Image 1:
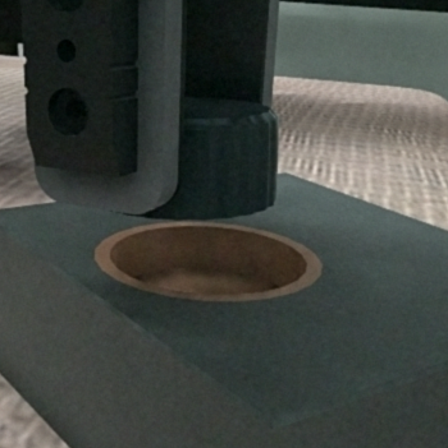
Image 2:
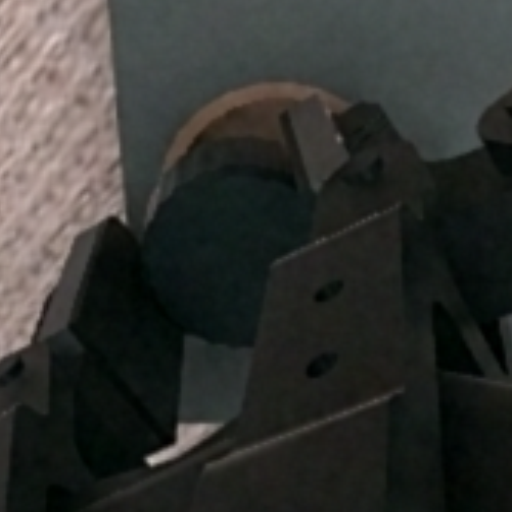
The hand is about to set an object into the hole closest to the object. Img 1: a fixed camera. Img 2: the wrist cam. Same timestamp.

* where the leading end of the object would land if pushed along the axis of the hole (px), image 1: (180, 262)
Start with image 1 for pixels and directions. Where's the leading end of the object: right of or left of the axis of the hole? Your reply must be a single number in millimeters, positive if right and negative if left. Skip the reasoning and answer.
-5.0
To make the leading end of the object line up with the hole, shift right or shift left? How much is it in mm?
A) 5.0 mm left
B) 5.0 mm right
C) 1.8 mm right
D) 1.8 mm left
B
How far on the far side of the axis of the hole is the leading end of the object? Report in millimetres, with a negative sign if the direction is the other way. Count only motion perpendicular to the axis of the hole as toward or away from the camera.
-3.8
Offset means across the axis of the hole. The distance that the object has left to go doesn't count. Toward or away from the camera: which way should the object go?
Away from the camera
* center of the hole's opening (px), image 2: (277, 195)
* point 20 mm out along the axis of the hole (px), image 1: (215, 147)
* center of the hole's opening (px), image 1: (208, 256)
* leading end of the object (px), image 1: (183, 197)
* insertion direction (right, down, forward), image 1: [-0.05, 0.91, 0.40]
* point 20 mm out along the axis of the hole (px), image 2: (284, 247)
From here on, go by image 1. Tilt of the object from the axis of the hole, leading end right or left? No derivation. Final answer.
right
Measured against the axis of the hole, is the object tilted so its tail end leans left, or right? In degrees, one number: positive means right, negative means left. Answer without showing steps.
-2
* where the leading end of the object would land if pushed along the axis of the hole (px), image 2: (241, 197)
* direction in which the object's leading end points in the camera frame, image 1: [-0.02, 0.93, 0.36]
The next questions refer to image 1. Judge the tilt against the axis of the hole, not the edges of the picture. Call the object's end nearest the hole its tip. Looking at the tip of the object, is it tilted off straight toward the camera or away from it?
Toward
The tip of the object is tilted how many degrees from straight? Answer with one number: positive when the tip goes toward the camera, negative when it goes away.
+3°
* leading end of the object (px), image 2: (243, 227)
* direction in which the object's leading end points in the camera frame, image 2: [0.00, -0.36, 0.93]
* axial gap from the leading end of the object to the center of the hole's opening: 12.0 mm
